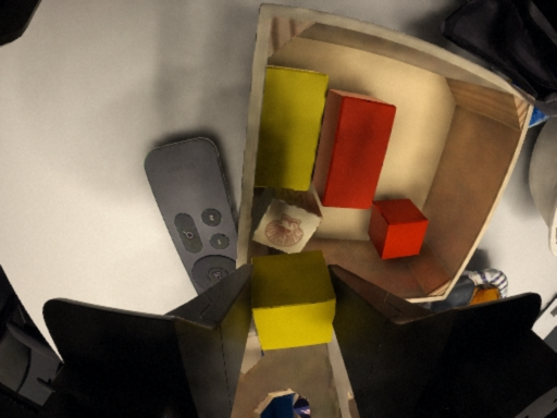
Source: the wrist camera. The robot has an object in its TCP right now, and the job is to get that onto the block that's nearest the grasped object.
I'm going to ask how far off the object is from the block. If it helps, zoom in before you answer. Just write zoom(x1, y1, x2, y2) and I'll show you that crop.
zoom(170, 130, 400, 360)
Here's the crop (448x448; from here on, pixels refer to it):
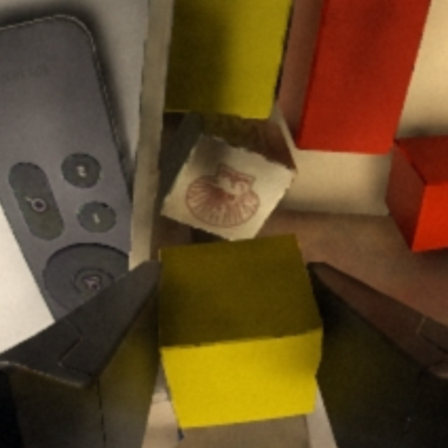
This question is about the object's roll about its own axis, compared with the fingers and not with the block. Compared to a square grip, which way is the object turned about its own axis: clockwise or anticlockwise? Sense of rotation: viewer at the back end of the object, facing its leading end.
anticlockwise
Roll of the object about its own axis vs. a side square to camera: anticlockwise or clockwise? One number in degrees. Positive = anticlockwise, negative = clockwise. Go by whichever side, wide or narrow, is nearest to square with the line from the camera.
-2.7
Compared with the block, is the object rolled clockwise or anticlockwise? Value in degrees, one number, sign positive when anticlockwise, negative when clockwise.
31.1
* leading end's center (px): x=231, y=287
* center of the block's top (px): x=227, y=194
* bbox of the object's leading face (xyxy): [158, 231, 295, 333]
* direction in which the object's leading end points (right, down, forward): [-0.07, -0.52, 0.85]
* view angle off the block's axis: 35.5 deg
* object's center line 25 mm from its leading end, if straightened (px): x=242, y=376
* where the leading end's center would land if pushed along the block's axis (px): x=219, y=200
